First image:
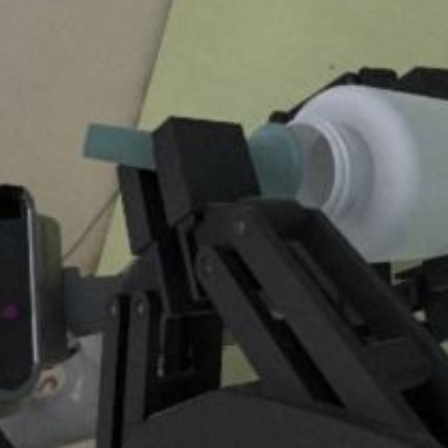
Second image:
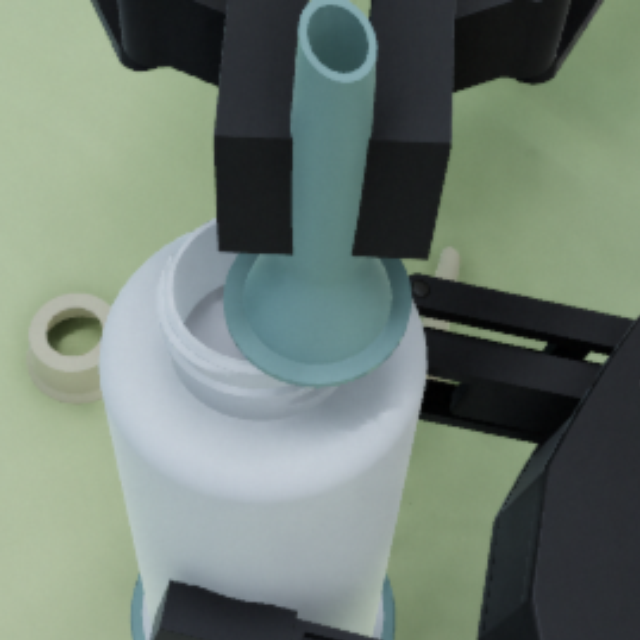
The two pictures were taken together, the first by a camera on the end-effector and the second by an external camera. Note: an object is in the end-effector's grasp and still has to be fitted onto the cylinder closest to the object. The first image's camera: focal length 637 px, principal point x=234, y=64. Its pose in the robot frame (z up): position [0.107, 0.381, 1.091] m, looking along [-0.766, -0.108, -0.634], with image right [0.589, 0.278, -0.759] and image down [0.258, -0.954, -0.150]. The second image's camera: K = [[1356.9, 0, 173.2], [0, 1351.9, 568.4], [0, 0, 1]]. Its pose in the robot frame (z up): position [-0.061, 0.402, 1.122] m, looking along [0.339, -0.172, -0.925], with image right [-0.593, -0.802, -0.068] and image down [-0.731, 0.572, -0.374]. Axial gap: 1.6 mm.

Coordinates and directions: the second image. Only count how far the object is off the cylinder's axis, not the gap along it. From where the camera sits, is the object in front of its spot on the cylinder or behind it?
in front

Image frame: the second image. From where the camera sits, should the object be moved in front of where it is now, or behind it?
behind

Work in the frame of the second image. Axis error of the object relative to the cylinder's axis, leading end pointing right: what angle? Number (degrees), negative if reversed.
-1

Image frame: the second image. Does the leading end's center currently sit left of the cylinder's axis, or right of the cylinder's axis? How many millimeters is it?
right, 6.5 mm

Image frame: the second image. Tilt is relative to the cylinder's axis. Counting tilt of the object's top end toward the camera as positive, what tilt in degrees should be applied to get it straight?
-5°

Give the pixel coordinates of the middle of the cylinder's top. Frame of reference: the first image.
x=298, y=170

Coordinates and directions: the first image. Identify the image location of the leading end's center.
x=270, y=169

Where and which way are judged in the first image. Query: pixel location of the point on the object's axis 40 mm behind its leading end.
x=116, y=144

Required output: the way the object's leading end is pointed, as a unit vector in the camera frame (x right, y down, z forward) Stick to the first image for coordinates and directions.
[0.79, 0.22, 0.58]

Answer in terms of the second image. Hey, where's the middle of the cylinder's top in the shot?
x=261, y=284

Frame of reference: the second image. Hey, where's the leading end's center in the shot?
x=316, y=302

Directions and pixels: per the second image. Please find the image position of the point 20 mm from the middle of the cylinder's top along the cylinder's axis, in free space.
x=260, y=176

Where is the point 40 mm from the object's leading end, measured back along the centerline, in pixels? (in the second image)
x=334, y=87

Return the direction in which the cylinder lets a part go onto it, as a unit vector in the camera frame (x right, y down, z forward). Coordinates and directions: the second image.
[0.07, 0.37, 0.93]

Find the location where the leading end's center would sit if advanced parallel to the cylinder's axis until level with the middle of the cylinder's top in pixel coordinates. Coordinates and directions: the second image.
x=316, y=309

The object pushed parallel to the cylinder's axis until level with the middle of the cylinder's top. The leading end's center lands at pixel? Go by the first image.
x=275, y=169
